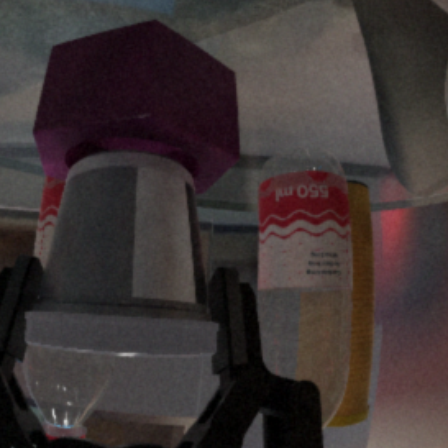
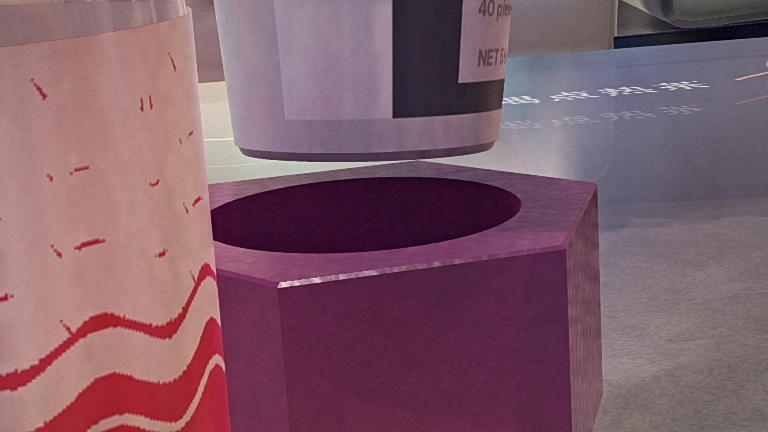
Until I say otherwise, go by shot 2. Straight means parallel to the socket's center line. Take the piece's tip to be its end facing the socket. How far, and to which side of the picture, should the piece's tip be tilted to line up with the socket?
2.4° to the right
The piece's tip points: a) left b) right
a
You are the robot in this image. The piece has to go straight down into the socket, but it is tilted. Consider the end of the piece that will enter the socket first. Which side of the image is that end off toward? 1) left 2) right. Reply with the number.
1
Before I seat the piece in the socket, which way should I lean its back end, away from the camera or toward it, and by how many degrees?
Toward the camera, by 5.3 degrees.
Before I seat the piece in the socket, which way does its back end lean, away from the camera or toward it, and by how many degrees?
Away from the camera, by 5.3 degrees.
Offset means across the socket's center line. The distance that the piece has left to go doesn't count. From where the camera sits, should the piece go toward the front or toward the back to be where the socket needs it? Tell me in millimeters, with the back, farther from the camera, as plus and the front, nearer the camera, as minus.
-11 mm
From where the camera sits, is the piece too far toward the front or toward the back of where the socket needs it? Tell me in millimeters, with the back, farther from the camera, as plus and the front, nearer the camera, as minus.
+11 mm
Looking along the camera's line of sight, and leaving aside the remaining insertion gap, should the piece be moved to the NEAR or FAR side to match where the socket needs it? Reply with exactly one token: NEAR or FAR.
NEAR
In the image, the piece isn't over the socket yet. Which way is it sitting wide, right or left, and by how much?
Right, 2 mm
